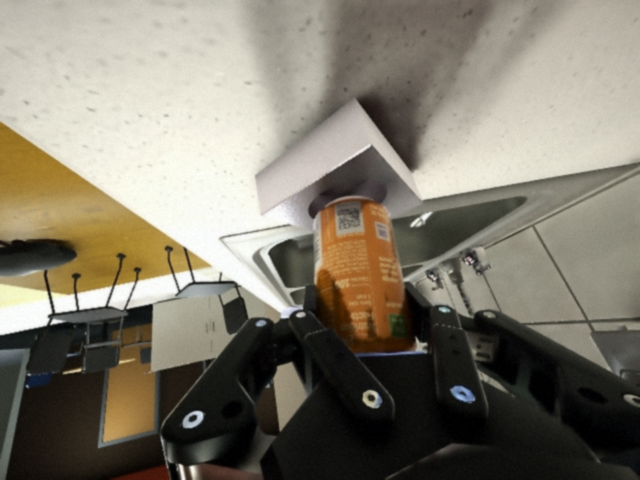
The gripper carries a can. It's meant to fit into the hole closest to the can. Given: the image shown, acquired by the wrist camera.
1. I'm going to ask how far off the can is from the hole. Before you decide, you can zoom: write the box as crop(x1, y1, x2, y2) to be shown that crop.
crop(220, 120, 490, 390)
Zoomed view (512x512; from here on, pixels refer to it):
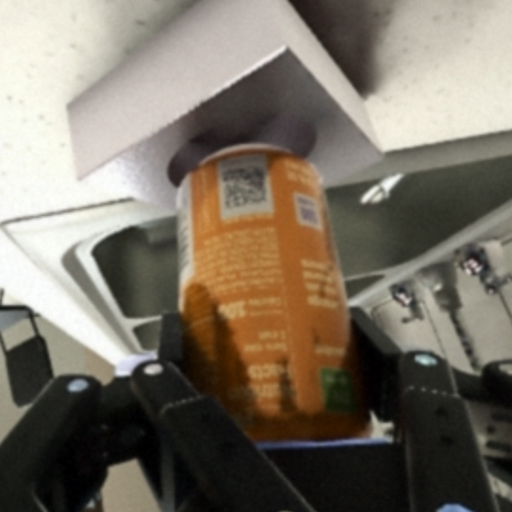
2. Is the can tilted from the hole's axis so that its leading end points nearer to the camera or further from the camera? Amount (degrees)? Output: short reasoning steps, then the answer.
If it were straight, the can would be seen about 65° from end-on
It's seen about 56° from end-on
Its tail end leans 65 - 56 = 9° nearer to the camera, so its leading end points further from the camera
So: 9 deg further
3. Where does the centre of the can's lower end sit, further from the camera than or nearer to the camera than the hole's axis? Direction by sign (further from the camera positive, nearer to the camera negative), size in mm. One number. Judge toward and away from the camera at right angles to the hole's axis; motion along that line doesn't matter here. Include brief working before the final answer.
Leading end at (247,179), hole at (241,159)
Gap along the axis ≈ 6.8 mm
Pushed straight in, it lands at (242,164)
Its miss has a component of 5.0 px further from the camera
Scale that way ≈ 1.11 px/mm
Offset = 5.0 / 1.11 = 4.5 mm
So: 4.5
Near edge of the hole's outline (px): (230,120)
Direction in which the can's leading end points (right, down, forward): [-0.03, -0.87, 0.48]
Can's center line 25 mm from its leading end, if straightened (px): (263,235)
